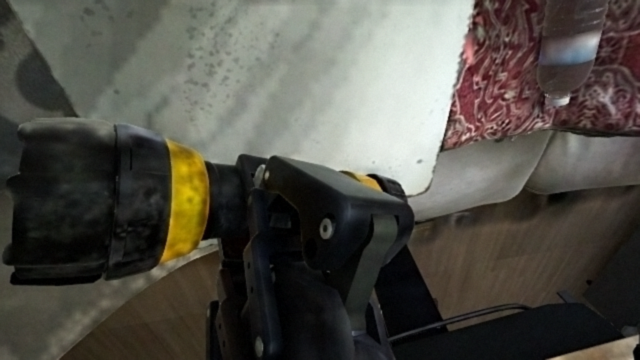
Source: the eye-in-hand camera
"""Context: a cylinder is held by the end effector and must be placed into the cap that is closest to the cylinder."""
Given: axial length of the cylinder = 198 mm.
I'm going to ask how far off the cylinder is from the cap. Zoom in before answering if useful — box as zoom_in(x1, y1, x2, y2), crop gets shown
zoom_in(180, 70, 460, 350)
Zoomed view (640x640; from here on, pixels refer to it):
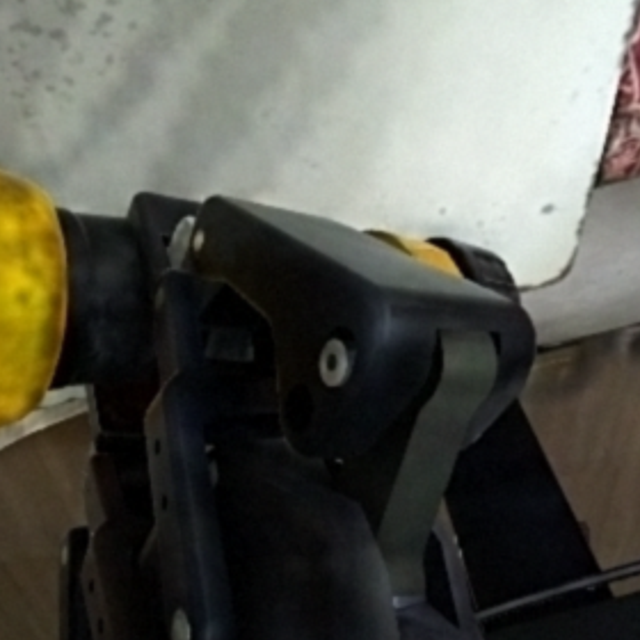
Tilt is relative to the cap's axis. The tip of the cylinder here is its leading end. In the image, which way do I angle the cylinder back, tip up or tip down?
Tip down
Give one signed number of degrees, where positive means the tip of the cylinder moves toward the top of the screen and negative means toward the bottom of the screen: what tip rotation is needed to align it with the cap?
-4
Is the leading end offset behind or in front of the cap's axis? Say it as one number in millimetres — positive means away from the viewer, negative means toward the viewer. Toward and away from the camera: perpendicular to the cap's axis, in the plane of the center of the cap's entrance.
-2
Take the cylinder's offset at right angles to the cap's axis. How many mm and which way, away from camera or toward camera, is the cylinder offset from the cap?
2 mm toward the camera.
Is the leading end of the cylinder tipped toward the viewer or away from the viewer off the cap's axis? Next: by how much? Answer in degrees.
away, 12°
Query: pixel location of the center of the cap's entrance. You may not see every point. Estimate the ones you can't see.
(429, 304)
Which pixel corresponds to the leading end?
(416, 302)
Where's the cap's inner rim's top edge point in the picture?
(436, 242)
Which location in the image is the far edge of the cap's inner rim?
(392, 299)
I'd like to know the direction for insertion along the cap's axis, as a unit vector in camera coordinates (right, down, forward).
[0.87, 0.14, 0.48]
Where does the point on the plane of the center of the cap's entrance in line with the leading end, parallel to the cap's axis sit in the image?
(433, 304)
